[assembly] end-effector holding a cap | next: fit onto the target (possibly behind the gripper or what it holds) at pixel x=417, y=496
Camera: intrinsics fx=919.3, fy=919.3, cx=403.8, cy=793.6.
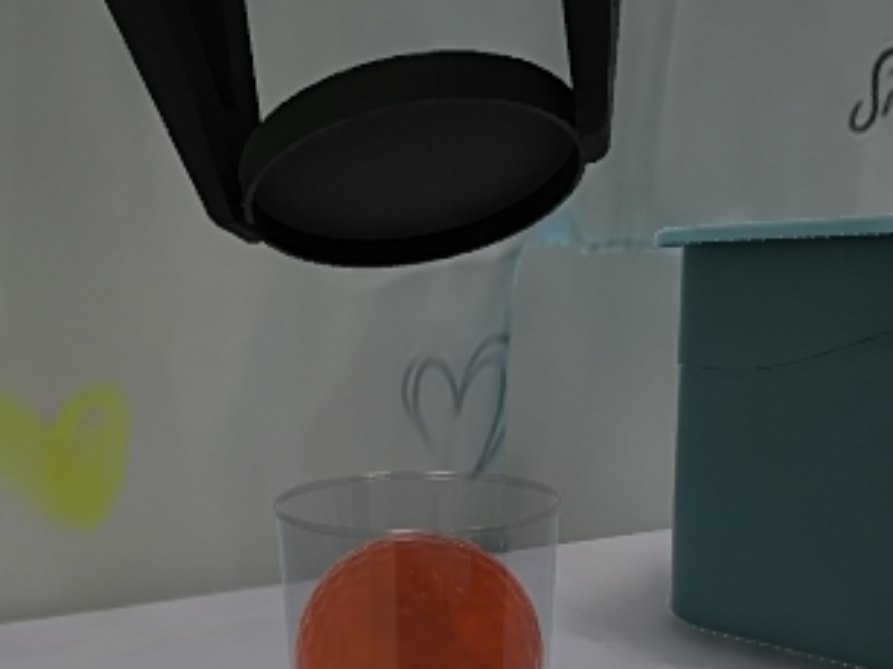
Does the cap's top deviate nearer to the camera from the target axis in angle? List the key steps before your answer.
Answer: If it were straight, the cap would be seen about 94° from end-on
It's seen about 113° from end-on
Its top leans 113 - 94 = 19° further from the camera, so its bottom points nearer to the camera
Answer: No
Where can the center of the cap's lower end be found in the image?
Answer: (414, 197)
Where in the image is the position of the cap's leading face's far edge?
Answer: (420, 263)
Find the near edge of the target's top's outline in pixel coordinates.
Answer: (417, 531)
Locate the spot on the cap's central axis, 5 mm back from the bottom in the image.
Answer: (410, 158)
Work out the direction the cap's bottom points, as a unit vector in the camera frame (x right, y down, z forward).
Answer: [0.13, 0.98, 0.17]
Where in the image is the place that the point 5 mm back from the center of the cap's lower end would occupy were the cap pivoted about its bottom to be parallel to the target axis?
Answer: (414, 154)
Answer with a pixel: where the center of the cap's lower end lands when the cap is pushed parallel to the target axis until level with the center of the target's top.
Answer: (418, 496)
